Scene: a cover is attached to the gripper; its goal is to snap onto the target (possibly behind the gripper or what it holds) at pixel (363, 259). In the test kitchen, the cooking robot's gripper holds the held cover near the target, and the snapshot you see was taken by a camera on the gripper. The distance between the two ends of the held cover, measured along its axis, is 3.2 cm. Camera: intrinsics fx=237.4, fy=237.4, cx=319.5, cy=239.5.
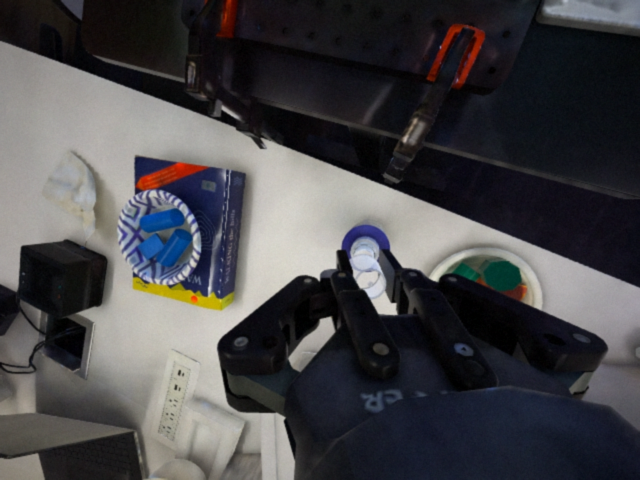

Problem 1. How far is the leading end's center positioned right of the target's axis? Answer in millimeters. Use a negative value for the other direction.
0

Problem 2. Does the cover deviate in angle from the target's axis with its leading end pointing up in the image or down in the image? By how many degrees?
down, 2 degrees

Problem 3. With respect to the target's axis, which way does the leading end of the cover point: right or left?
left

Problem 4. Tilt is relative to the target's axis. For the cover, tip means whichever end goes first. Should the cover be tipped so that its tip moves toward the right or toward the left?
Its tip should move toward the right.

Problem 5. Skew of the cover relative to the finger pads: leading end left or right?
right

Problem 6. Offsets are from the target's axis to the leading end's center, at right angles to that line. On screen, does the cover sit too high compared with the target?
No

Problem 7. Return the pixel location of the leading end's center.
(362, 271)

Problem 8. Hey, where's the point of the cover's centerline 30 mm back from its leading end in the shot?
(369, 283)

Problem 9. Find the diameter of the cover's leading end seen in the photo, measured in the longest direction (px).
36 px

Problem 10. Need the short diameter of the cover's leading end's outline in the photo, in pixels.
35 px

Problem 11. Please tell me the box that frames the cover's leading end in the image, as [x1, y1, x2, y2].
[344, 253, 380, 289]

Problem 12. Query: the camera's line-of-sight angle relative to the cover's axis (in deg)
16 degrees

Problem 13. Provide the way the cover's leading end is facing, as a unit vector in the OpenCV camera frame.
[0.02, -0.10, 0.99]

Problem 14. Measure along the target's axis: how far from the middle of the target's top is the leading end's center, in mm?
Can't tell exactly when looking along the axis: probably 20 to 41 mm. A look from the side would settle it.

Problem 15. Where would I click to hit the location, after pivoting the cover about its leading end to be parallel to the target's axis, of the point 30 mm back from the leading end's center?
(360, 285)

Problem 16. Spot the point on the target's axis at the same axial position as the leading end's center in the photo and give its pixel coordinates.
(361, 267)

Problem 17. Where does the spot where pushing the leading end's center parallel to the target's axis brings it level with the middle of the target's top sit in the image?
(363, 262)
